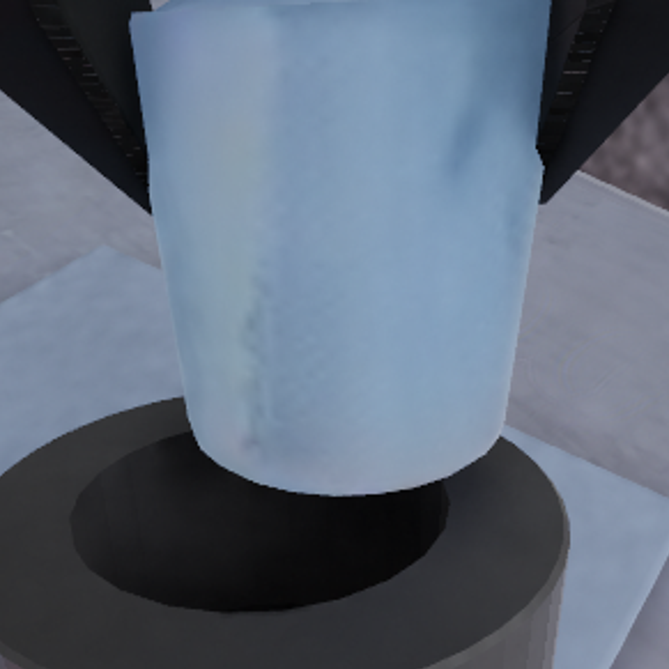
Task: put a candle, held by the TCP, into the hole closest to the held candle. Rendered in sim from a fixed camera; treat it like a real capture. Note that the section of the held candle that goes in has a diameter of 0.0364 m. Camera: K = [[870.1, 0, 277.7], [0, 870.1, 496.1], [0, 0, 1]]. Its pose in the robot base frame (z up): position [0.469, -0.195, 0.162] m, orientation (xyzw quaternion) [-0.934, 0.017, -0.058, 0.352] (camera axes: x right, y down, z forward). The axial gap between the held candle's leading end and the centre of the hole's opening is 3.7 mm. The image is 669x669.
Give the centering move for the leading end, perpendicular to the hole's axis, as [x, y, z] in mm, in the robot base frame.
[-10.3, -7.5, 1.4]
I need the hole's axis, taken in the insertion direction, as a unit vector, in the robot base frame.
[0.12, -0.33, -0.94]
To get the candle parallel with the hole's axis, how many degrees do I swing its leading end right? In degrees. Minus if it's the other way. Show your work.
Leading end at (345, 426)
30 mm back along its center line: (342, 131)
If it were straight, that would be at (341, 131)
The difference has a component of 1.1 px right
At about 10.87 px/mm, that's 1.1 / 10.87 = 0.1 mm
Its rear end leans asin(0.1 / 30) = 0° that way
Answer: 0
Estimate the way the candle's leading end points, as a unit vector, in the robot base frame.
[0.12, -0.33, -0.94]
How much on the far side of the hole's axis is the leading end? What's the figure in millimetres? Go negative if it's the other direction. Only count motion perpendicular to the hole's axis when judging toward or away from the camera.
8.5
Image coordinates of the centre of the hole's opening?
(258, 498)
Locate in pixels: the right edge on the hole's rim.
(447, 490)
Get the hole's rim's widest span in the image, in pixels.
381
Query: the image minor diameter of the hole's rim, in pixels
191
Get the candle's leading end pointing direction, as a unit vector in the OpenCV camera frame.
[0.05, 0.87, 0.49]
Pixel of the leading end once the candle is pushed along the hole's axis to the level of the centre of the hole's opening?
(345, 456)
